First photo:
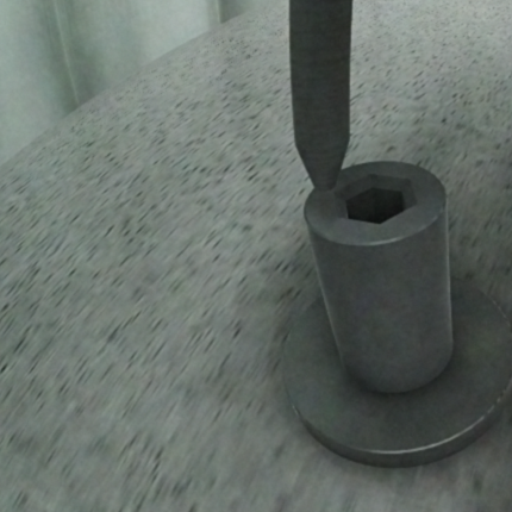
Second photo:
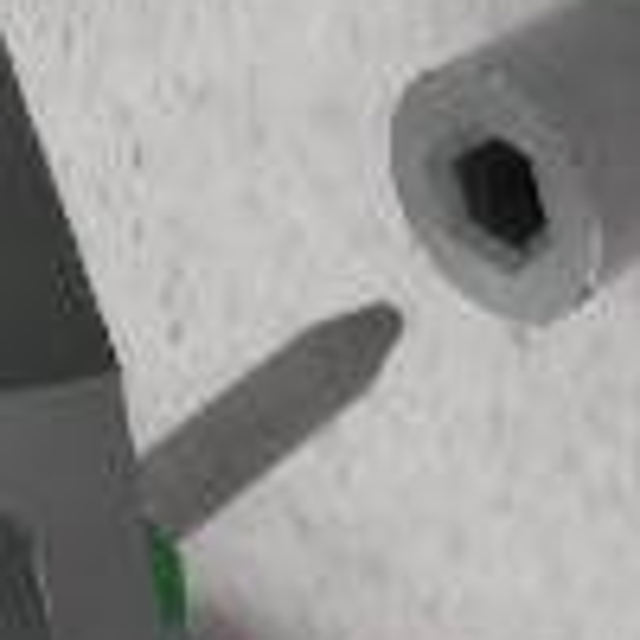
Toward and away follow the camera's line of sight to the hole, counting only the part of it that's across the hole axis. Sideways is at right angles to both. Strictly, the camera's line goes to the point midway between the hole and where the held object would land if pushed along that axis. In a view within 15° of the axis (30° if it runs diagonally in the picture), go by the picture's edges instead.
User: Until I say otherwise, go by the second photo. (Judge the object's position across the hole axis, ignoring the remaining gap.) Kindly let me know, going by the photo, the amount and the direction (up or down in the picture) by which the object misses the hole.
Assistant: Down, 4 mm
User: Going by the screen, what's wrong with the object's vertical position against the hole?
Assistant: It's low
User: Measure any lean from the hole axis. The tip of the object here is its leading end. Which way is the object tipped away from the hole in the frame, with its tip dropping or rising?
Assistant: rising
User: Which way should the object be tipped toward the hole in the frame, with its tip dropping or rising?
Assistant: dropping
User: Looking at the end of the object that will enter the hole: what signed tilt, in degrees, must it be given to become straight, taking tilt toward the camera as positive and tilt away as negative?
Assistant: 2.7°
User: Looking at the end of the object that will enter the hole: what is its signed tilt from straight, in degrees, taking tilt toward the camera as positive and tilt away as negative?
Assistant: -2.7°
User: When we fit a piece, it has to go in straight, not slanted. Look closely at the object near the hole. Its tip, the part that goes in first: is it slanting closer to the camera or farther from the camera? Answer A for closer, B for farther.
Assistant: B
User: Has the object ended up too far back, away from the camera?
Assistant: Yes
